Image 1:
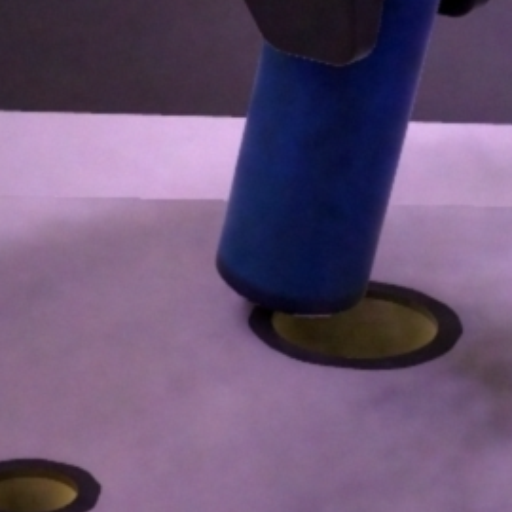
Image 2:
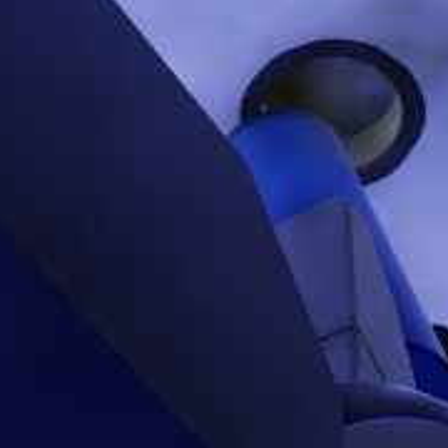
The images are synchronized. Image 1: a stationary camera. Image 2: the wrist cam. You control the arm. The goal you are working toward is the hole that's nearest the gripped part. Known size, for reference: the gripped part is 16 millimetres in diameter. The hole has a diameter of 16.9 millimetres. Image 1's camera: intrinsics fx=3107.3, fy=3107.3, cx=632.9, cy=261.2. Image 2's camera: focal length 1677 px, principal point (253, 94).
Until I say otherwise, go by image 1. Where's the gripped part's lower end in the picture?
(290, 276)
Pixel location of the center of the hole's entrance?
(355, 322)
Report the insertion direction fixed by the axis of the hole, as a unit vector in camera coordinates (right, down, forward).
[-0.08, 0.92, 0.39]
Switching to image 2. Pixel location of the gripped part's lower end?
(278, 166)
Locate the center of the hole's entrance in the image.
(331, 118)
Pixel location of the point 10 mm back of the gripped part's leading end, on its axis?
(294, 206)
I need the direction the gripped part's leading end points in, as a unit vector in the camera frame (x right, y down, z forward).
[-0.18, -0.43, 0.88]
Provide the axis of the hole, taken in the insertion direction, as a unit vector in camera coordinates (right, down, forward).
[-0.01, -0.53, 0.85]
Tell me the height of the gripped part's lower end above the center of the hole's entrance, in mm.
2.9
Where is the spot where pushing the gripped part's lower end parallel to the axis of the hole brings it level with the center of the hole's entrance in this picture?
(277, 152)
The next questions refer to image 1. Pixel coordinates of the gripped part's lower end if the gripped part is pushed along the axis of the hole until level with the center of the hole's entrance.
(289, 302)
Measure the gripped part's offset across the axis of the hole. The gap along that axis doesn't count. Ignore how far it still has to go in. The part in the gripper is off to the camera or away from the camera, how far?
Away from the camera, 4.3 mm.
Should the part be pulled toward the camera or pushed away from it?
pulled
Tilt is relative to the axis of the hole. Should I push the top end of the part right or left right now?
Left
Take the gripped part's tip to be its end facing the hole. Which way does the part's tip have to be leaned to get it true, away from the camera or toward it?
Toward
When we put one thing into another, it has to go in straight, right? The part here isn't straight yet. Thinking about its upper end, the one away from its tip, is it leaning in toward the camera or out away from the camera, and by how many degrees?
In toward the camera, 7 degrees.
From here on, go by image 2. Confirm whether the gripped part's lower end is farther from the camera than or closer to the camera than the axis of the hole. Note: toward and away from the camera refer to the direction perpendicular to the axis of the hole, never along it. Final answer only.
farther
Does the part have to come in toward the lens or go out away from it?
in
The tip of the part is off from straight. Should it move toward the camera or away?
toward
